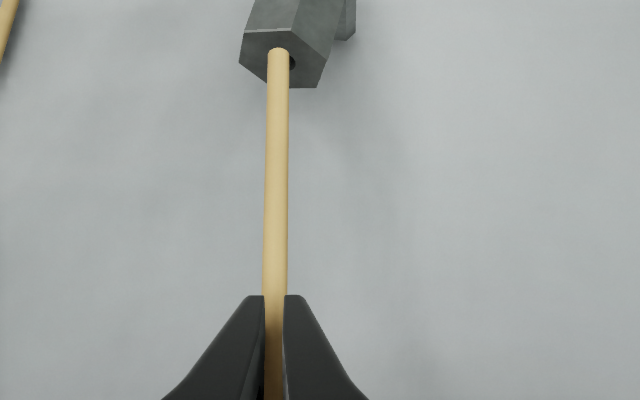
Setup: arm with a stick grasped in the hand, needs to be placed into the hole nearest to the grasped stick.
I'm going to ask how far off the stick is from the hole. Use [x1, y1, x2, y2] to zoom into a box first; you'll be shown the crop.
[180, 0, 430, 250]
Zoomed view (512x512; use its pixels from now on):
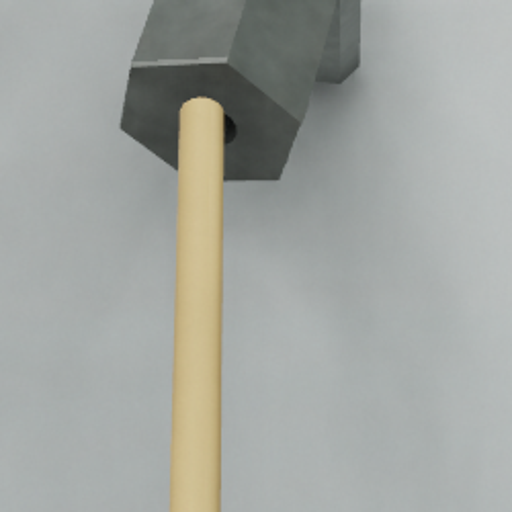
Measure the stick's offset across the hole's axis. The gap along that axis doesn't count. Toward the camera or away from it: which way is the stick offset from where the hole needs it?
Toward
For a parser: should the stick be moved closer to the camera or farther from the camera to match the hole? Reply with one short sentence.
It should be moved farther from the camera.
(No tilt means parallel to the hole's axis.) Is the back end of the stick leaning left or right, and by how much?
Right, 13°
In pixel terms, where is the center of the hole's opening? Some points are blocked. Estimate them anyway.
(208, 125)
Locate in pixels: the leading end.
(202, 110)
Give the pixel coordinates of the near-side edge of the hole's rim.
(214, 107)
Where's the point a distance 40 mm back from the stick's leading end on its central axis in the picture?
(196, 441)
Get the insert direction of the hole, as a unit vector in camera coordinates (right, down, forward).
[0.22, -0.86, 0.46]
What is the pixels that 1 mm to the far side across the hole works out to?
5.4
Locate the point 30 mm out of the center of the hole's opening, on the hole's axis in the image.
(139, 343)
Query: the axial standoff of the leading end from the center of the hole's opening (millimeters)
5.1 mm
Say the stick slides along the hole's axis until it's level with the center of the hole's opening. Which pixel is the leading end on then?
(213, 74)
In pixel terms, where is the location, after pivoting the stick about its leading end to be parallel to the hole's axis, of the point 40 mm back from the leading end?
(98, 432)
